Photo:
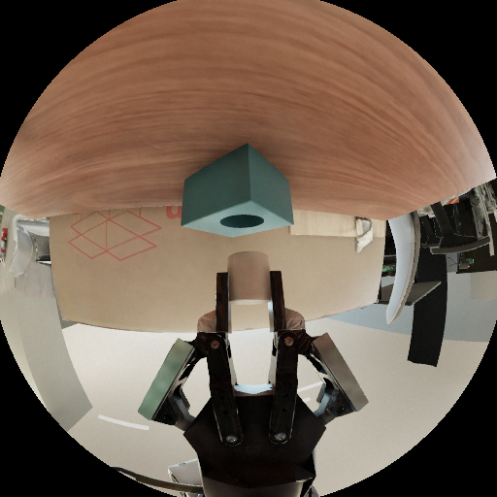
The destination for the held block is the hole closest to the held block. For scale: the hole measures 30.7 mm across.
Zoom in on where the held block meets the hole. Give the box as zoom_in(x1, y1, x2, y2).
zoom_in(200, 190, 330, 320)
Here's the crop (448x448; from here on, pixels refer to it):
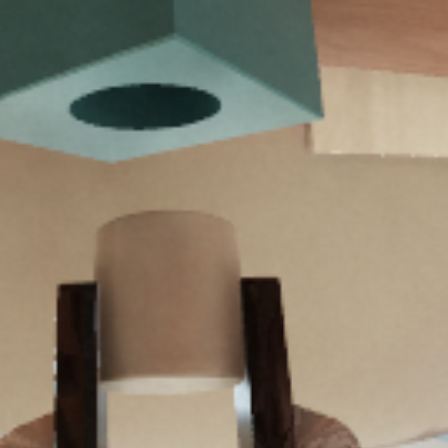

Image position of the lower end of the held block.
[166, 236]

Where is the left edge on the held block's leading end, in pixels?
[93, 238]

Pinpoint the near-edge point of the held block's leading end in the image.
[166, 208]

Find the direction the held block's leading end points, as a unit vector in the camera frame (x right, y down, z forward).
[-0.03, -0.92, 0.40]

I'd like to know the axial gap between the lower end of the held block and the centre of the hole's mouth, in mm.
25.1 mm

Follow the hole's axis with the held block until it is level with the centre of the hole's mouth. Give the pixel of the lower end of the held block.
[161, 114]

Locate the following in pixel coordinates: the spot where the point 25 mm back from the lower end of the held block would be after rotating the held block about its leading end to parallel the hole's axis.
[171, 363]

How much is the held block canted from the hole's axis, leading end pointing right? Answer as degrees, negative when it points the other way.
+0.5

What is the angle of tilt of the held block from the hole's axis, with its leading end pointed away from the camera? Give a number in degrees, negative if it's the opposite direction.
+15.0

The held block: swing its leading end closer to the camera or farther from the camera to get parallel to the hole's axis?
closer

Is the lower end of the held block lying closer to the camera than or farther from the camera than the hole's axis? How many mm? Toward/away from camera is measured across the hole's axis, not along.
Can't tell exactly from this view: somewhere between 4.0 mm closer and 6.0 mm farther. I'd look again from closer, or from another side.
